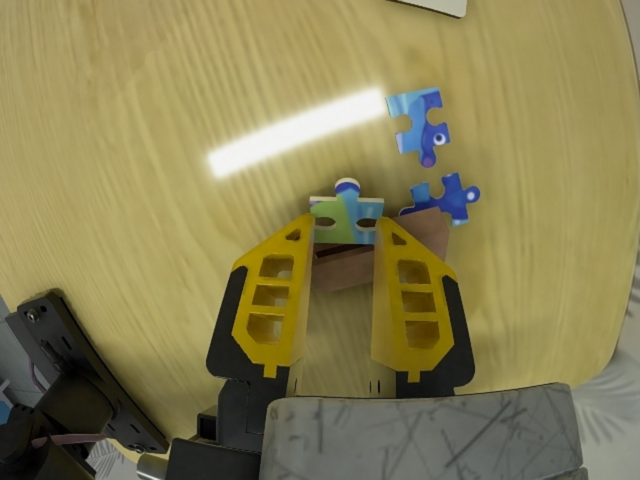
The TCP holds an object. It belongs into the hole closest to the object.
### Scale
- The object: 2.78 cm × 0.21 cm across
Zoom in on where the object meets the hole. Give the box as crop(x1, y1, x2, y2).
crop(270, 150, 400, 280)
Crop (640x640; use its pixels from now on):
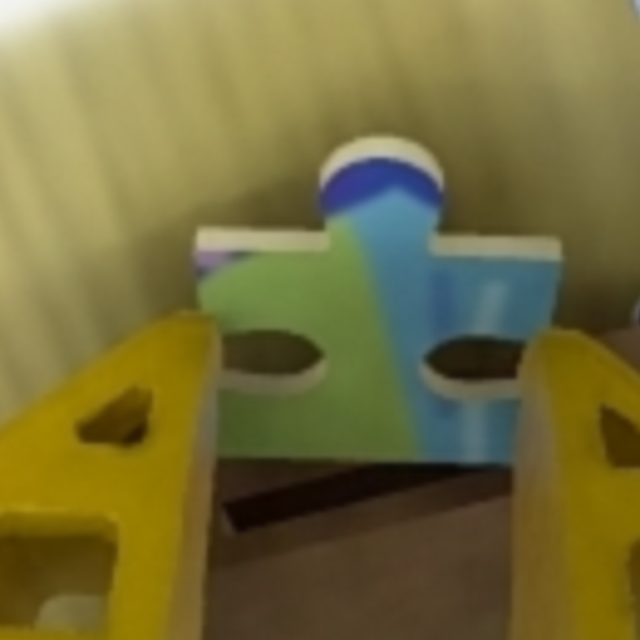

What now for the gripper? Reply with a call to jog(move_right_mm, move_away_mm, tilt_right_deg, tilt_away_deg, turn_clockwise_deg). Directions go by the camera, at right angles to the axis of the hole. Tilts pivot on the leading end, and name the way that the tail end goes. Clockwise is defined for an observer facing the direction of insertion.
jog(-0.5, -0.1, -12, 4, -11)

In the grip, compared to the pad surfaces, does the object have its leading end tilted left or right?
Right

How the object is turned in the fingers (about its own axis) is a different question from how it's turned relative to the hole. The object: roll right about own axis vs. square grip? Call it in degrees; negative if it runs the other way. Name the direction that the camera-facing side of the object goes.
0

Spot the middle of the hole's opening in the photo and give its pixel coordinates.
[374, 480]

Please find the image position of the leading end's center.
[368, 451]

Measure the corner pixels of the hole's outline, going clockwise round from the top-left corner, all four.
[220, 503], [522, 425], [532, 457], [224, 535]

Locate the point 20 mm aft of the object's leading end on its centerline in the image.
[375, 317]

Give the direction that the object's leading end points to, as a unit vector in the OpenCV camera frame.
[0.04, 0.54, 0.84]

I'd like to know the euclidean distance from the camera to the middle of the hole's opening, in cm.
14.7 cm
